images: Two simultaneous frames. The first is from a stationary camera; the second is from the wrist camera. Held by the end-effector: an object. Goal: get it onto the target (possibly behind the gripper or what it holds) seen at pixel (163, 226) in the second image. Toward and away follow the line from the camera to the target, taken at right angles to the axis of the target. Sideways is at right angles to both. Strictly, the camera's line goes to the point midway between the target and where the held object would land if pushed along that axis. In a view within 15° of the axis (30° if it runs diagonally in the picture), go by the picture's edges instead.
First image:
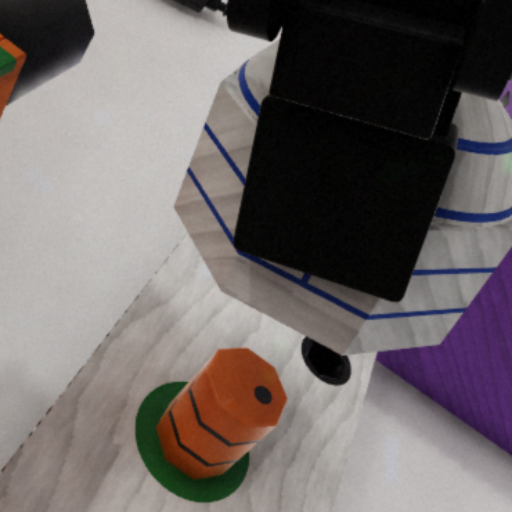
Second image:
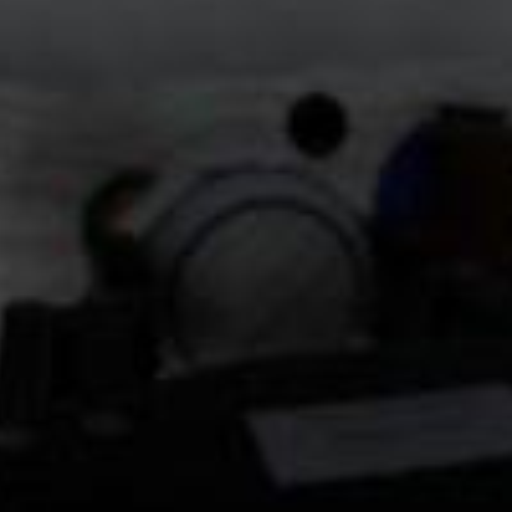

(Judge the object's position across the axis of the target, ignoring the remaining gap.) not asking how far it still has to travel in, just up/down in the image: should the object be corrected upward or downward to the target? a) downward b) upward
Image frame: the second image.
b

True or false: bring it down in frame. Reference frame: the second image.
False

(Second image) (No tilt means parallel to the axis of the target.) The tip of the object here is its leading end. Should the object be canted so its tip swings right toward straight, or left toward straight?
Left

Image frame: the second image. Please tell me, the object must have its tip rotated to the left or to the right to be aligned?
To the left.

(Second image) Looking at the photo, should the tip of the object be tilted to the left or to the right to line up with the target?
To the left.

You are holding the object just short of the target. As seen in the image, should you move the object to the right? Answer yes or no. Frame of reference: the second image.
No

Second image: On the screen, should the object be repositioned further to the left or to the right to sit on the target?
It should be repositioned further to the left.

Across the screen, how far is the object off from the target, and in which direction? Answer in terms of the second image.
3.2 mm to the right

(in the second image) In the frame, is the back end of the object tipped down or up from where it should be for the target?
down

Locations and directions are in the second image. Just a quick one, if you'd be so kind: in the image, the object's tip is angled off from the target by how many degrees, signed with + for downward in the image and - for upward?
-10.9°
